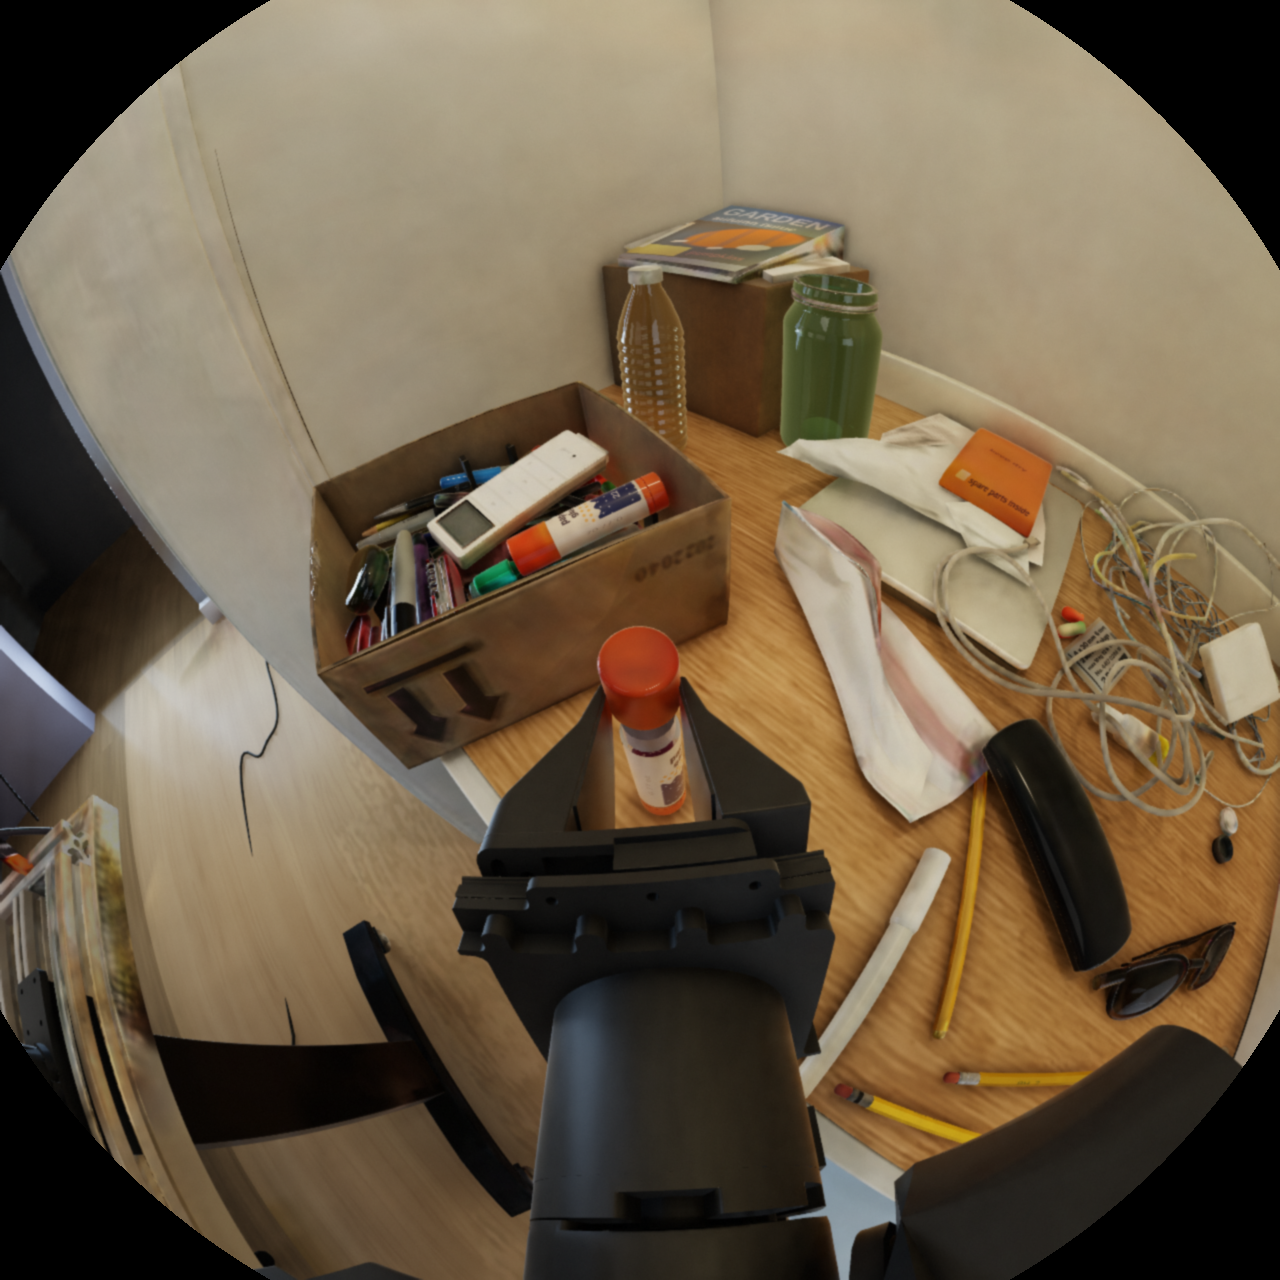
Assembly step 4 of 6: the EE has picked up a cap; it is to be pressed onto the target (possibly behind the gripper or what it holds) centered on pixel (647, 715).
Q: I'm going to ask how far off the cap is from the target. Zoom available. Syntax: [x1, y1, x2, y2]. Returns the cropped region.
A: [580, 620, 740, 780]
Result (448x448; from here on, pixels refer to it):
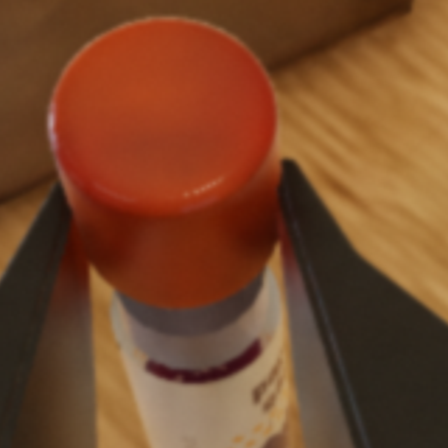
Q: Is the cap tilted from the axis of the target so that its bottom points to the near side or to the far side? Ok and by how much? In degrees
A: far side, 6°
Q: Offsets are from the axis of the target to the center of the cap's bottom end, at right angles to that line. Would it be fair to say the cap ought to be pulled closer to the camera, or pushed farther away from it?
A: pushed
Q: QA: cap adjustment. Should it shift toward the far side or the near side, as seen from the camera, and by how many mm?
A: Far side, 2.1 mm
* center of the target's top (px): (188, 268)
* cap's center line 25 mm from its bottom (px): (167, 119)
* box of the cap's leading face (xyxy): [77, 125, 282, 309]
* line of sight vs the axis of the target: 30°
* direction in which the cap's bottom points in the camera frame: [0.06, 0.53, 0.84]
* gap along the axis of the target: 18.1 mm
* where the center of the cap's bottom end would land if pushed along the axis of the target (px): (190, 280)
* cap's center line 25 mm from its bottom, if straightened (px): (162, 102)
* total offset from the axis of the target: 2.1 mm
